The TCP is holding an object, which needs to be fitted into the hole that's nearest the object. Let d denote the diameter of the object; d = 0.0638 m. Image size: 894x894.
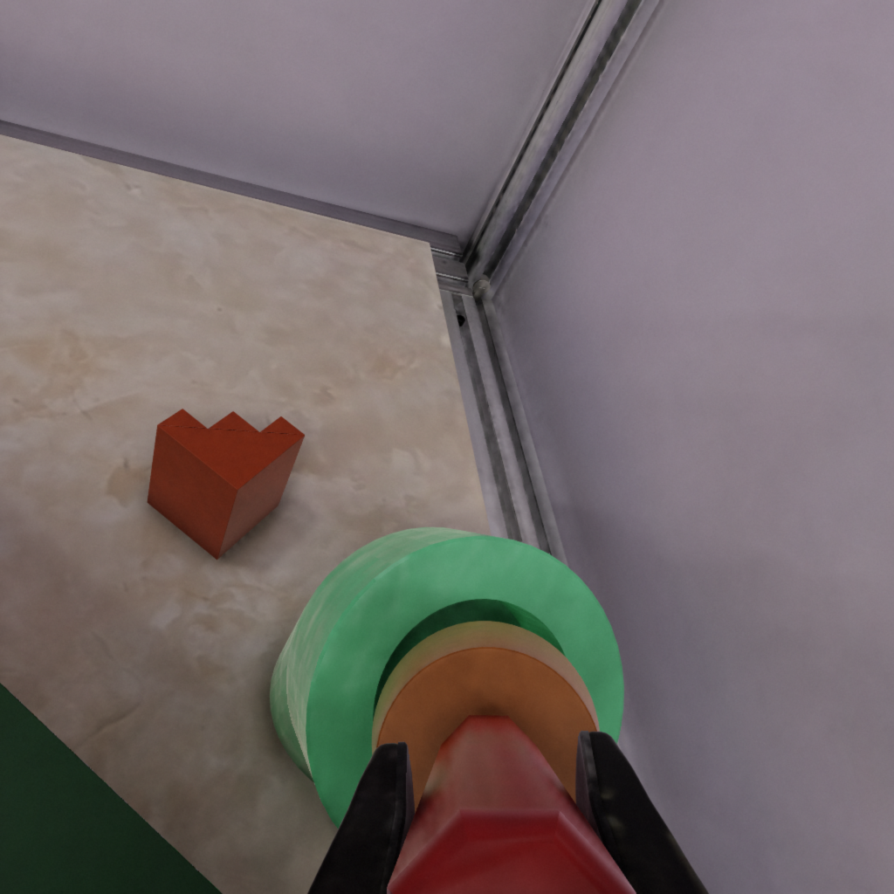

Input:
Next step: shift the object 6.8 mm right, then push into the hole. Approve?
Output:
No. Tilt the object's tail end 21 degrees right and 14 degrees down in the image, pivoting on its leading end. Then make that move, and slide it straight in.
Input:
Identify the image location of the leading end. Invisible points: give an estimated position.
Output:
(485, 738)
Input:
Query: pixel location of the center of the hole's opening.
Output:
(478, 707)
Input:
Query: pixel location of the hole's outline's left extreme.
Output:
(372, 719)
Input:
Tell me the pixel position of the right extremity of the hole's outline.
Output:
(573, 696)
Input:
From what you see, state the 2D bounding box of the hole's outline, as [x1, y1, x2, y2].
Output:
[373, 599, 573, 818]
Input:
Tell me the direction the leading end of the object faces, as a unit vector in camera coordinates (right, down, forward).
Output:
[0.04, 0.28, 0.96]
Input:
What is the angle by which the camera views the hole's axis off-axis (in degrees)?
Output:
27 degrees
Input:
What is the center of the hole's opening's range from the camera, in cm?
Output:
23.6 cm
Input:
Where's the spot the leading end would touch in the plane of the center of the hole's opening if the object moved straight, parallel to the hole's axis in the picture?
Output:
(457, 713)
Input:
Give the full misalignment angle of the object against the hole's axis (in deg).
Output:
25 degrees
